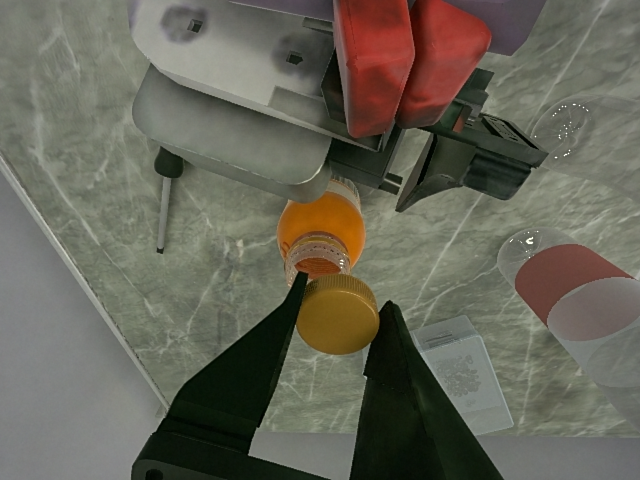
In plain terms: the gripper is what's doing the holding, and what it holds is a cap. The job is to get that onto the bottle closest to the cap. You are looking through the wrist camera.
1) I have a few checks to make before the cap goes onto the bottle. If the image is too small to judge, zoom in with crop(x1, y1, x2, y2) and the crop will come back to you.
crop(250, 230, 400, 380)
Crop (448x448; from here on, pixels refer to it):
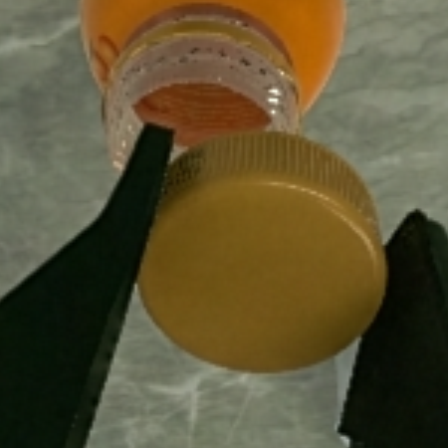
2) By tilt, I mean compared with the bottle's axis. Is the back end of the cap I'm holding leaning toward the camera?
Yes.
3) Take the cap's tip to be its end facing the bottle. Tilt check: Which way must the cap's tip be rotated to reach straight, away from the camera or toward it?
The tip must be rotated 6.7° toward the camera.
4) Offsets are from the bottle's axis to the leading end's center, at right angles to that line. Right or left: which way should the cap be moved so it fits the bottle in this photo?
left
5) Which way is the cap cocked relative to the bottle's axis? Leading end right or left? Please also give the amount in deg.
Right, 0.9°
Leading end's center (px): [259, 231]
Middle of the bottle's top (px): [197, 151]
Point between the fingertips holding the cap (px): [259, 228]
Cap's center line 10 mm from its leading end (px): [259, 271]
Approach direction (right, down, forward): [0.05, -0.50, 0.86]
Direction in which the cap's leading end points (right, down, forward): [0.07, -0.40, 0.91]
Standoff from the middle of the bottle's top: 18.2 mm
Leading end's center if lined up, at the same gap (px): [190, 218]
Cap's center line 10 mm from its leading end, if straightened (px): [259, 276]
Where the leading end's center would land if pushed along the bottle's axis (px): [259, 163]
